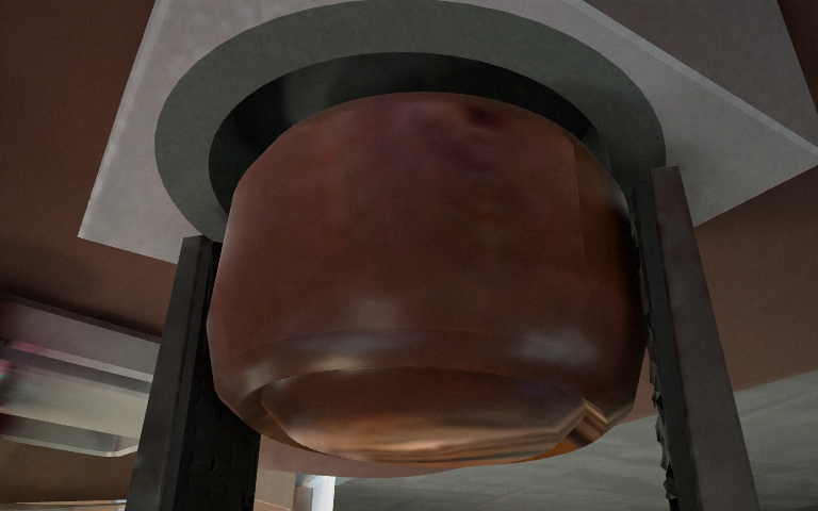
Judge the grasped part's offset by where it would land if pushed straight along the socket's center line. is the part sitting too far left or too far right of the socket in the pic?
too far right
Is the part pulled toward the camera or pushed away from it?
pushed
